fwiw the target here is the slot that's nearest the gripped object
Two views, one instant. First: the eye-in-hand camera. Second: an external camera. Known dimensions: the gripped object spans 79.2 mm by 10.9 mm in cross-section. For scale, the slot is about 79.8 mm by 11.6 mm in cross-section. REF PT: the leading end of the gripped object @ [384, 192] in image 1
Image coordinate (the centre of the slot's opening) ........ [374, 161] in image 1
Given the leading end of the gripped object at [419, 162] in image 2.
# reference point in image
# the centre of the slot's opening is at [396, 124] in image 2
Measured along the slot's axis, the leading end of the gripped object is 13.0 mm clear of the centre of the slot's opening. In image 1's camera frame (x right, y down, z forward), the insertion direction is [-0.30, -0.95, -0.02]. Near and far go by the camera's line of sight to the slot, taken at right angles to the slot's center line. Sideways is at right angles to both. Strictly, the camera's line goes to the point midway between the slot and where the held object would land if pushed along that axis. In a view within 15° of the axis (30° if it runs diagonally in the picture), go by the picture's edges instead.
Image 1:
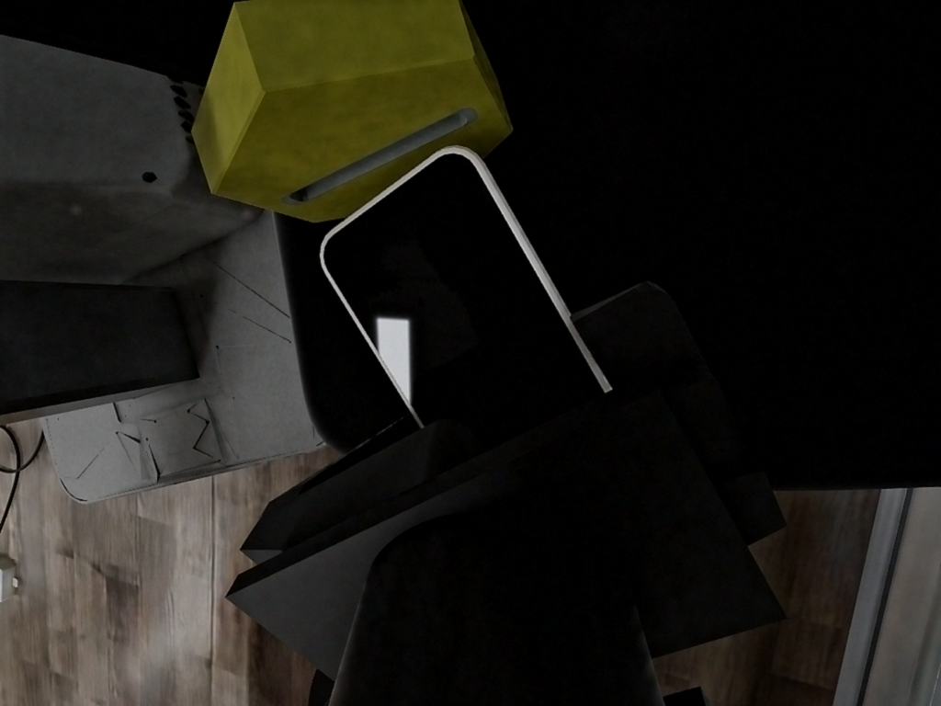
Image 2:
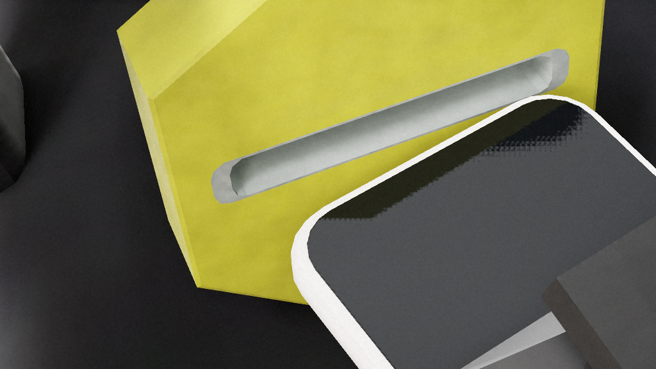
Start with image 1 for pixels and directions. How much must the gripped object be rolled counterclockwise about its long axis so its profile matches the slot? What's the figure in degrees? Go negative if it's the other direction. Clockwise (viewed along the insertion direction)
1
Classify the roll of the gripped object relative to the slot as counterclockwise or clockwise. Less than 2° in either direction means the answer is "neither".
neither
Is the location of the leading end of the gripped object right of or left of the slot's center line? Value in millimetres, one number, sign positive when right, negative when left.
-0.1
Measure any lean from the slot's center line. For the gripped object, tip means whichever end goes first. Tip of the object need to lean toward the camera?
No
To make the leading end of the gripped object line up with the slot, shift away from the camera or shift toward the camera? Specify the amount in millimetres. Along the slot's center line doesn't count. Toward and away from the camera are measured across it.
toward, 0.3 mm
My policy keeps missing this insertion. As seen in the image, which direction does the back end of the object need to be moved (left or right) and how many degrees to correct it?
Left, 14 degrees
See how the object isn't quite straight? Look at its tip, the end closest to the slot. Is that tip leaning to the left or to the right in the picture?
Left
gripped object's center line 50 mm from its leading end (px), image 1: [448, 301]
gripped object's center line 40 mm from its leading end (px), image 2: [535, 289]
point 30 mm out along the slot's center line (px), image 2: [453, 212]
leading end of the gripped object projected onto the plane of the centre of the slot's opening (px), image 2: [395, 125]
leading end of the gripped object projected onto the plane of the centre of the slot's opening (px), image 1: [374, 161]
